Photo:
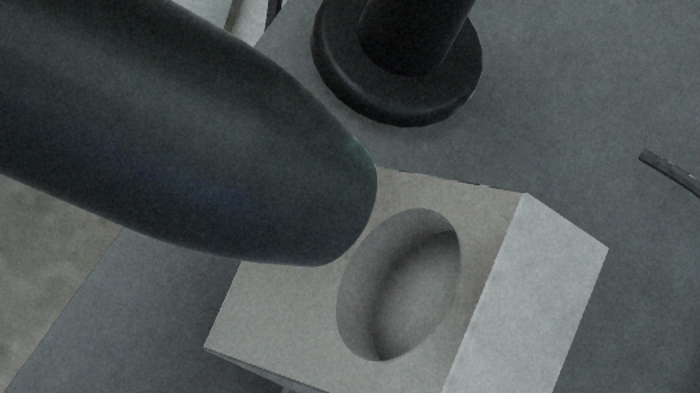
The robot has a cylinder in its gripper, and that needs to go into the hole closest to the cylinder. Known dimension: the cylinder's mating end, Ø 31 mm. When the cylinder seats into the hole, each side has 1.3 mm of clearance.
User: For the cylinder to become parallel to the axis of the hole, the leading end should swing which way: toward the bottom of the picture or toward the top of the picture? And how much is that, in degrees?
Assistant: down, 3.5 degrees
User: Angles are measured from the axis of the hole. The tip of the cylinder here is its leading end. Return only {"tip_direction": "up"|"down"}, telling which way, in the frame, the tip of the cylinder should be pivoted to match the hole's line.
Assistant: {"tip_direction": "down"}
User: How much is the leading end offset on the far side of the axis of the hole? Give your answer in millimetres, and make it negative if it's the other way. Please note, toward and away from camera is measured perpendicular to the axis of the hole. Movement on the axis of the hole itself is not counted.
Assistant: -3.0
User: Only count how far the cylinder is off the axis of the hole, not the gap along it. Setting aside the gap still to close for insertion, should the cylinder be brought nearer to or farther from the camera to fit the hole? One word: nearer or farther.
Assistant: farther
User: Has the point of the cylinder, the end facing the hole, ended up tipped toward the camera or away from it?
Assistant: Toward the camera
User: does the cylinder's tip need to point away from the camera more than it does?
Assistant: yes
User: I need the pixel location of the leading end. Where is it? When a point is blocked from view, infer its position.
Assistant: [337, 208]
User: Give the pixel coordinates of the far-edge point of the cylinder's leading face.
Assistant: [304, 190]
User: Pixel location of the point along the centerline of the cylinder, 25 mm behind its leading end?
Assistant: [236, 158]
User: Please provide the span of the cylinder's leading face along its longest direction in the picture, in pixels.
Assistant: 130 px
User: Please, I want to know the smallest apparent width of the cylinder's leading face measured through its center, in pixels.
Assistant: 76 px
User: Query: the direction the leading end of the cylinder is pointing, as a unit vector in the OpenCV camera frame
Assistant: [0.70, 0.37, 0.61]
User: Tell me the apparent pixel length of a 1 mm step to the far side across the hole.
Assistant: 3.2
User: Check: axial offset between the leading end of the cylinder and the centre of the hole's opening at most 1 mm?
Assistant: no
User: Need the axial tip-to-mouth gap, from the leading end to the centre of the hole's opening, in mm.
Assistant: 25.2 mm
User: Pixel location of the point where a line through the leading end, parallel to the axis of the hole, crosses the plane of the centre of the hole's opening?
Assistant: [422, 258]
